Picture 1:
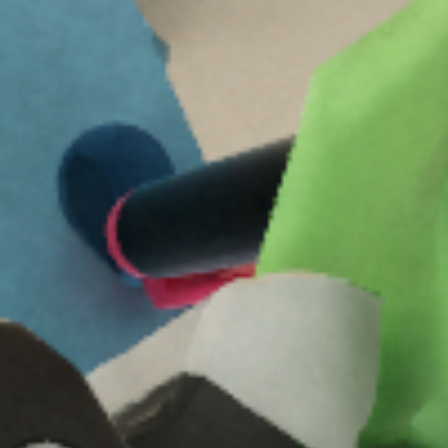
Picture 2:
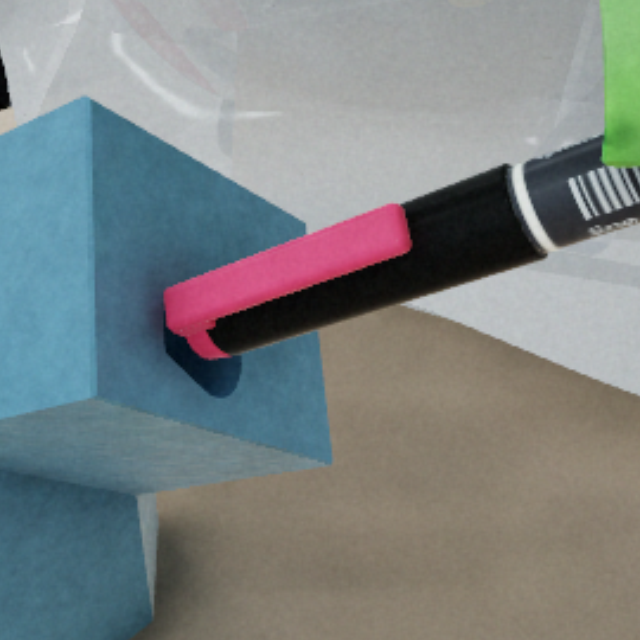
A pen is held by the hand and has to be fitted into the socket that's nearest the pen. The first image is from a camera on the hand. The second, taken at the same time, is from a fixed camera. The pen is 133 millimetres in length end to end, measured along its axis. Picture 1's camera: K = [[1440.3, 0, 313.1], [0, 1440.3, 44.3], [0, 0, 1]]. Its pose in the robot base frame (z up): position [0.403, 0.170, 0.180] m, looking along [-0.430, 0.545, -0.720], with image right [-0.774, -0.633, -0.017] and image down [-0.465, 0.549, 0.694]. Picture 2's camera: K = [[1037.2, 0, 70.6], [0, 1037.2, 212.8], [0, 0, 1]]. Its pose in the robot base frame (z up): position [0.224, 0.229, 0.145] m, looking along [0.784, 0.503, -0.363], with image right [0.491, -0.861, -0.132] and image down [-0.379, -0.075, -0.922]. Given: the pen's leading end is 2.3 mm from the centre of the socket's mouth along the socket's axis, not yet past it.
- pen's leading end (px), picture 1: (151, 247)
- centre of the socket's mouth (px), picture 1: (125, 201)
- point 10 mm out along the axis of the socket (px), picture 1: (168, 187)
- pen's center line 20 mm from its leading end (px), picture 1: (236, 227)
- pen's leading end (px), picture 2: (192, 321)
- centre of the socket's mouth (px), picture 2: (204, 339)
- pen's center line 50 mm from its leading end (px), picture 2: (572, 187)
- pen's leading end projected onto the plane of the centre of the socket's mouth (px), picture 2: (178, 325)
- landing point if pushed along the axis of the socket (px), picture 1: (141, 249)
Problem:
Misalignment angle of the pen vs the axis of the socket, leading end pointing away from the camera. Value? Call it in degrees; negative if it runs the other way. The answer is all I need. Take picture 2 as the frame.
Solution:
-1.3
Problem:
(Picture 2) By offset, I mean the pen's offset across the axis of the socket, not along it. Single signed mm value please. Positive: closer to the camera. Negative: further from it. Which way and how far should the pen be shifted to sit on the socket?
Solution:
-5.2
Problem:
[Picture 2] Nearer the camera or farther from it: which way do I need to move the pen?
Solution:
Farther from it.
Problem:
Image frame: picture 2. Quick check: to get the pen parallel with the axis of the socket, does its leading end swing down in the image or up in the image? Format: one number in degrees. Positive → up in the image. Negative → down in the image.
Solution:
+3.6
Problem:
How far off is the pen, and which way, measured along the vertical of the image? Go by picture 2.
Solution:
2.8 mm toward the top
